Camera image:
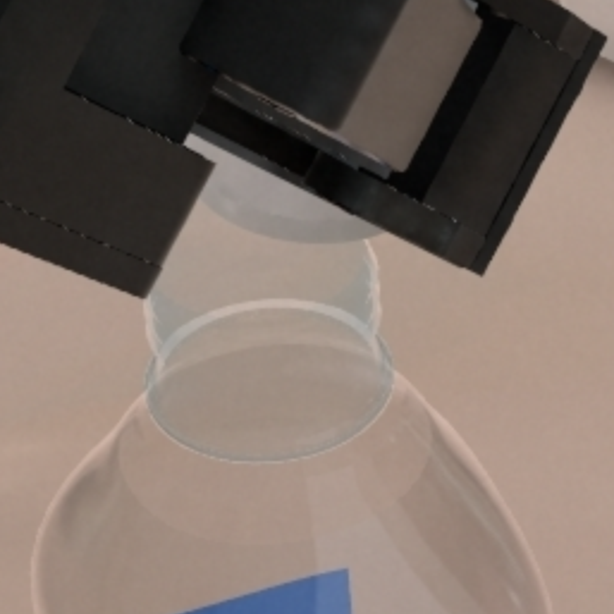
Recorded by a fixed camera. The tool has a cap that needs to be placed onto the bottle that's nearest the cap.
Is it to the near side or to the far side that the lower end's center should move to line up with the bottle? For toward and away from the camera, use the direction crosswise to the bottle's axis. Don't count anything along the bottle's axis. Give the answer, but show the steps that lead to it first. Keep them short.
Lower end at (312, 159), bottle at (258, 267)
Gap along the axis ≈ 18.5 mm
Pushed straight on, it lands at (322, 294)
Its miss has a component of 33.3 px to the near side
Scale that way ≈ 5.29 px/mm
Offset = 33.3 / 5.29 = 6.3 mm
Answer: far side
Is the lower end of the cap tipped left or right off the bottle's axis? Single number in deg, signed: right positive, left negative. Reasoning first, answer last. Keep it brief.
Lower end at (312, 159)
10 mm back along its center line: (317, 86)
If it were straight, that would be at (306, 82)
The difference has a component of 10.6 px right
At about 9.36 px/mm, that's 10.6 / 9.36 = 1.1 mm
Its rear end leans asin(1.1 / 10) = 6° that way, so its lower end points left
Answer: -6
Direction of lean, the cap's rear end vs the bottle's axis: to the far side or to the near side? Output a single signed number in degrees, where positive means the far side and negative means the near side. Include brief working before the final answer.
Lower end at (312, 159)
10 mm back along its center line: (317, 86)
If it were straight, that would be at (306, 82)
The difference has a component of 4.3 px to the near side
At about 5.13 px/mm, that's 4.3 / 5.13 = 0.8 mm
Its rear end leans asin(0.8 / 10) = 5° that way, so its lower end points to the far side
Answer: -5
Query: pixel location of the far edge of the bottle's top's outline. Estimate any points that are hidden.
(253, 199)
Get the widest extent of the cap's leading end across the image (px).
268 px
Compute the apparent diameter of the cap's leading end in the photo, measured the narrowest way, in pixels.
168 px
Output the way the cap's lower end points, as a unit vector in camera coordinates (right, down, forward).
[-0.08, 0.78, 0.63]
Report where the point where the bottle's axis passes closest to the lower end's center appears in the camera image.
(246, 132)
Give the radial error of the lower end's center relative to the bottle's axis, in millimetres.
9.3 mm
